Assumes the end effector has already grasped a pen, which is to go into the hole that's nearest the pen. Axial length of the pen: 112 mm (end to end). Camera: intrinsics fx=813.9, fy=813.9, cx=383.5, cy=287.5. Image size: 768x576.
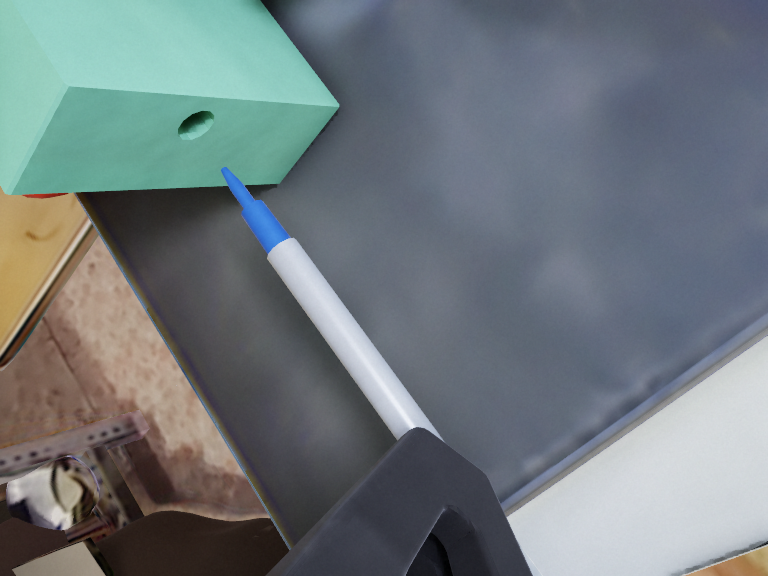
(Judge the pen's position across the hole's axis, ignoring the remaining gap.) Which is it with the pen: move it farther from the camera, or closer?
Move it farther from the camera, 1.2 mm.

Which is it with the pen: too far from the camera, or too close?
Too close to the camera, 1.2 mm.
